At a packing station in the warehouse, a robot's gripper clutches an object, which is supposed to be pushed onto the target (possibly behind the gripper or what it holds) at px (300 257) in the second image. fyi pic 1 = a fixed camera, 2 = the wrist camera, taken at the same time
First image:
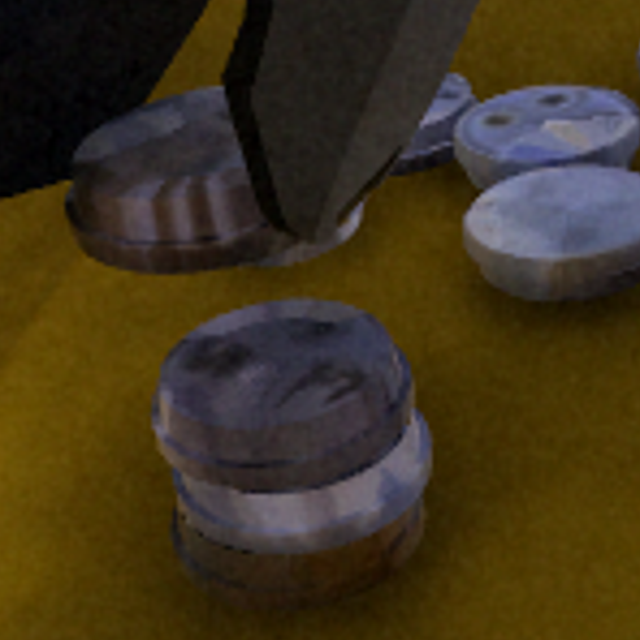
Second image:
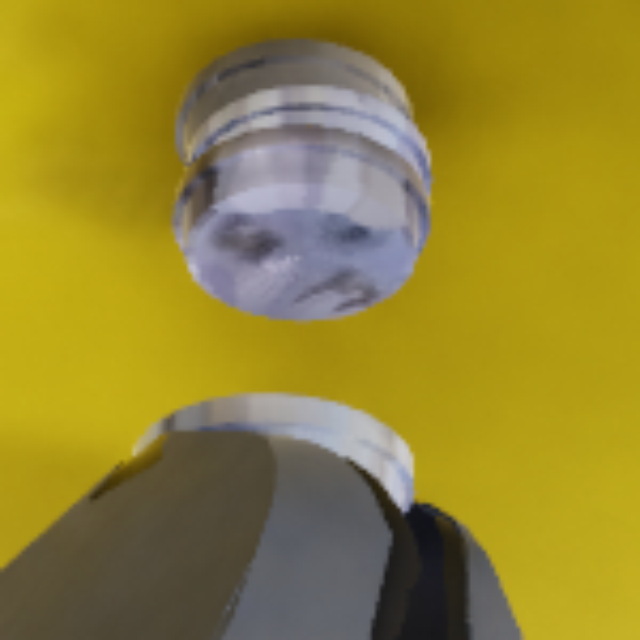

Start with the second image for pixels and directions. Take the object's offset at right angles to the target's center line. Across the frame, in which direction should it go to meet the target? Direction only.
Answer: right
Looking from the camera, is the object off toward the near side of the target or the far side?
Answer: Far side
